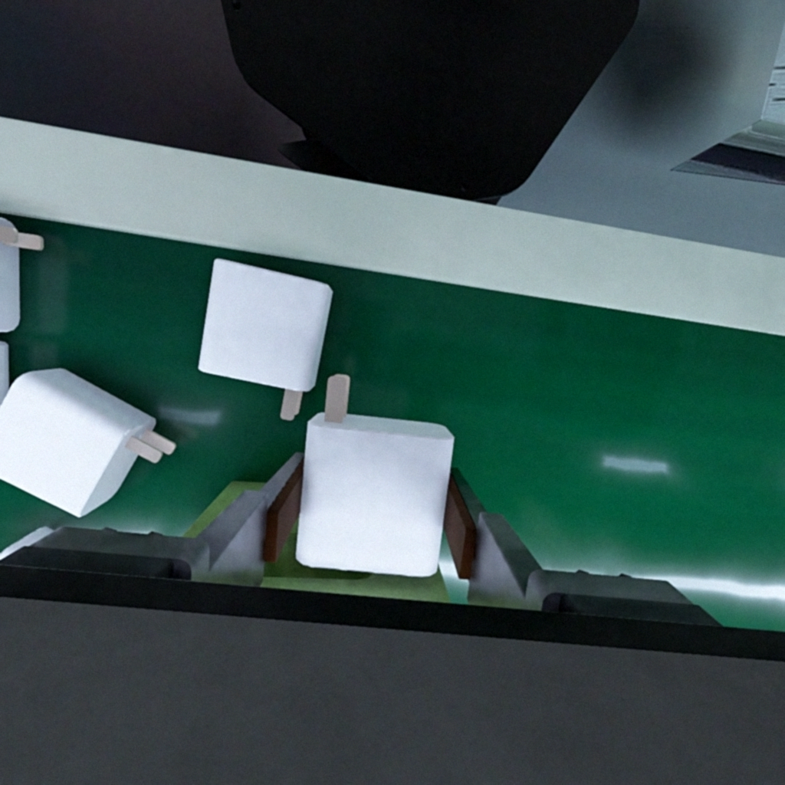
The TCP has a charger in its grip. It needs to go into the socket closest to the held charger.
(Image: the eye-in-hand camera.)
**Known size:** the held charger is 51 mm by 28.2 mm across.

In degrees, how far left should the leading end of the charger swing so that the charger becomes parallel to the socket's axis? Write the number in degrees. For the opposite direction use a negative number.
-2
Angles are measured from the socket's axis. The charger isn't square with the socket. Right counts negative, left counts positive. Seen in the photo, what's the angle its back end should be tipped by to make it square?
2°
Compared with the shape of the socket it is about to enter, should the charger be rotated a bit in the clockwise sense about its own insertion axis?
No
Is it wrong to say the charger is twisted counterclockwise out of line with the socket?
Yes
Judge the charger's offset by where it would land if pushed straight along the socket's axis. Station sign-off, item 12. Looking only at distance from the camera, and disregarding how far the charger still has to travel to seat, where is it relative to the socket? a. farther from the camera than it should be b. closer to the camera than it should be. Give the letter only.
b
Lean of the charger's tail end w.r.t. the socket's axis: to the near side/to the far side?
far side
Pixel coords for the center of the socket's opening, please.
(307,553)
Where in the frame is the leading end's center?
(367,551)
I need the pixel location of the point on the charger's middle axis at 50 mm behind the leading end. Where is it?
(382,422)
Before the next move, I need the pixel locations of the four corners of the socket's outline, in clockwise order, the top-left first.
(250,531), (374,536), (376,580), (223,575)
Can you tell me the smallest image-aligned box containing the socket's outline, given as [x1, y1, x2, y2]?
[223, 531, 376, 580]
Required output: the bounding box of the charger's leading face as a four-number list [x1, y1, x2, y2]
[297, 530, 436, 578]
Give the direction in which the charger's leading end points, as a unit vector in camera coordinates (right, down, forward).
[-0.11, 0.99, 0.09]
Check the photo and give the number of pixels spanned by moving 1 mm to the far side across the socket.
1.6
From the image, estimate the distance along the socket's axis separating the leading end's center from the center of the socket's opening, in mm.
3 mm
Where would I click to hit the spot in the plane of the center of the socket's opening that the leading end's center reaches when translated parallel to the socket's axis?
(367,559)
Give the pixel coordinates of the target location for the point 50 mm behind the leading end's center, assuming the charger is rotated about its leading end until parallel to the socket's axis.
(378,423)
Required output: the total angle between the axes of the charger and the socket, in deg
3 degrees
